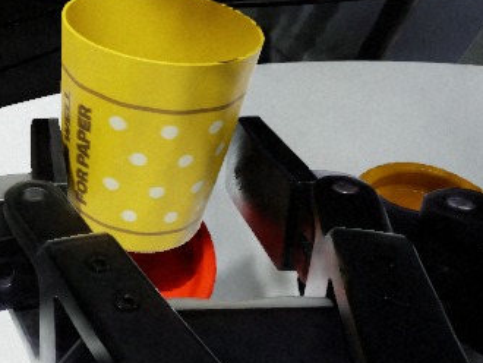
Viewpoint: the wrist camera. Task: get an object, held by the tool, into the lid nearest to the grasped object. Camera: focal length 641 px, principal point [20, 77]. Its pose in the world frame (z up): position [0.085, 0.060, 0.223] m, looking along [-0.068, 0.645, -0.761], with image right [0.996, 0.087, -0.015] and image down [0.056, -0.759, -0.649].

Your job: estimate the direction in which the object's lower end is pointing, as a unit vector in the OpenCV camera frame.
[-0.05, 0.89, 0.46]

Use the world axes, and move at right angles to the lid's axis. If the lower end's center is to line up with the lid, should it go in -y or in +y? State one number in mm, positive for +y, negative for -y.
-7.3

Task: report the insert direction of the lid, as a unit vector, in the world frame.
[0.00, 0.00, -1.00]

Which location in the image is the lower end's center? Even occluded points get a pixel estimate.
[130, 208]

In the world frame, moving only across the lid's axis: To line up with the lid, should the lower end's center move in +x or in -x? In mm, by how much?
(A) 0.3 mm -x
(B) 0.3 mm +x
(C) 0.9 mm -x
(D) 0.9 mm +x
C

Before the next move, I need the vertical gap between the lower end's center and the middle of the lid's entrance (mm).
9.9 mm

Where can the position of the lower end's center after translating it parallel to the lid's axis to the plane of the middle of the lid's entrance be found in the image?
[126, 225]

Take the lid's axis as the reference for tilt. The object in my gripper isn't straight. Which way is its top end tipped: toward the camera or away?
Away from the camera.

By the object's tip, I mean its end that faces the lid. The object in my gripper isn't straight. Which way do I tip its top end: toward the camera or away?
Toward the camera.

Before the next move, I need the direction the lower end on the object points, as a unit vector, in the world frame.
[-0.04, -0.38, -0.92]

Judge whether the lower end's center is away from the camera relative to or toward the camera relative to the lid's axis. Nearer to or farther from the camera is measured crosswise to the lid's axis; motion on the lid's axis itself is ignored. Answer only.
away

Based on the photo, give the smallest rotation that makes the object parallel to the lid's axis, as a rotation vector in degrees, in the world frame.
[22, -2, 0]

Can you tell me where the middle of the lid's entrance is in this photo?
[123, 249]
